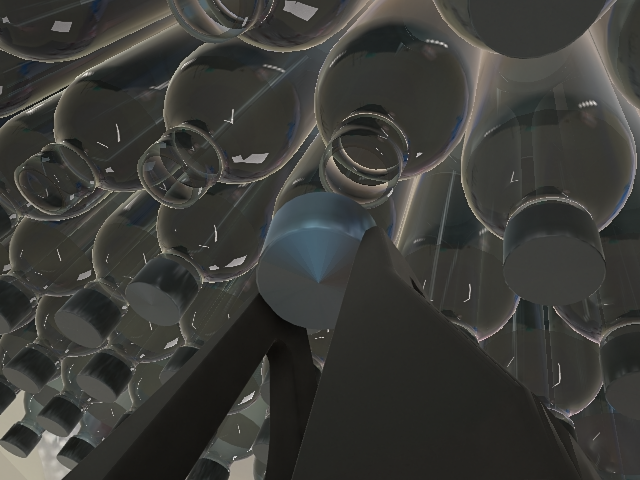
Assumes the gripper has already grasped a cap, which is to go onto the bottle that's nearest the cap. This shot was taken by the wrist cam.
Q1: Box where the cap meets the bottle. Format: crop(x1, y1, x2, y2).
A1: crop(170, 70, 430, 330)
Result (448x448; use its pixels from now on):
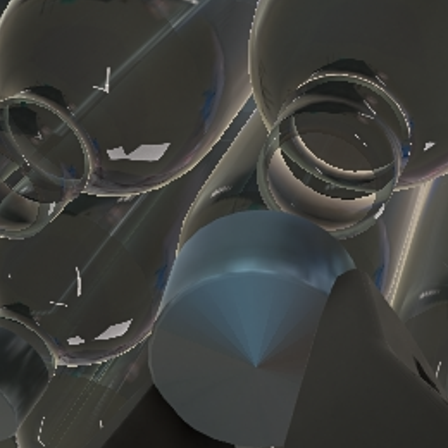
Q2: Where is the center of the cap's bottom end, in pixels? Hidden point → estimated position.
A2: (264, 297)
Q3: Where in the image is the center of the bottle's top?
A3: (320, 183)
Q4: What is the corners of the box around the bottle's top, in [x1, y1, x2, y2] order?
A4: [256, 121, 389, 241]
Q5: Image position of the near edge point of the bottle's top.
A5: (347, 128)
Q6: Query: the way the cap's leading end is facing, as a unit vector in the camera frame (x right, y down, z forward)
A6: [0.07, -0.51, 0.85]
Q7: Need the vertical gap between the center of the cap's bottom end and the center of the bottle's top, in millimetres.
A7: 36.3 mm
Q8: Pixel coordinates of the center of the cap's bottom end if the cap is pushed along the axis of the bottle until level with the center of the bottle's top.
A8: (324, 173)
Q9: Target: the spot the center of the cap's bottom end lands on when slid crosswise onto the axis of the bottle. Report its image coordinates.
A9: (261, 309)
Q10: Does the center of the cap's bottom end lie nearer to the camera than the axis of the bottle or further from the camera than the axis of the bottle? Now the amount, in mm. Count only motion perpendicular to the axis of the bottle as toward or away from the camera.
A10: Nearer, 2.3 mm
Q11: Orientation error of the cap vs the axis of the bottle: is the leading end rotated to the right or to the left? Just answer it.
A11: Left
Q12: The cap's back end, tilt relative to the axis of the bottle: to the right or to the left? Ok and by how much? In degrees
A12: Right, 10 deg
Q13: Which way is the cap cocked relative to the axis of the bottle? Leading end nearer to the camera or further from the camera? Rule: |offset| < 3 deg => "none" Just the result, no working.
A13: Further
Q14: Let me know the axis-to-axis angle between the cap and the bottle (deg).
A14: 16 deg
